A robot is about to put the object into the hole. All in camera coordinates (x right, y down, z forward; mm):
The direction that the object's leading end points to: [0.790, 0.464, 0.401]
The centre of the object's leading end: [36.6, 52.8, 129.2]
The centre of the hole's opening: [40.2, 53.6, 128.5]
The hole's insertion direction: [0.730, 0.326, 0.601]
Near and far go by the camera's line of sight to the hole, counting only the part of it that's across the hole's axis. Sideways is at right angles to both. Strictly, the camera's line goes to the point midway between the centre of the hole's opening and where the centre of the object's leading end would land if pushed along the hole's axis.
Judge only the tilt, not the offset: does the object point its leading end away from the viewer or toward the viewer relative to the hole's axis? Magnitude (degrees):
Toward, 9°

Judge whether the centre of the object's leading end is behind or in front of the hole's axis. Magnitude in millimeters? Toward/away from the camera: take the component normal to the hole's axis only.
Behind, 2.8 mm

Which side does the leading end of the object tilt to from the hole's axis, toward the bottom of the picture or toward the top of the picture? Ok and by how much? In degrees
Down, 11°

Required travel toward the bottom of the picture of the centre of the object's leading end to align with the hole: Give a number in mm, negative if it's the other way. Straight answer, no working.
0.5
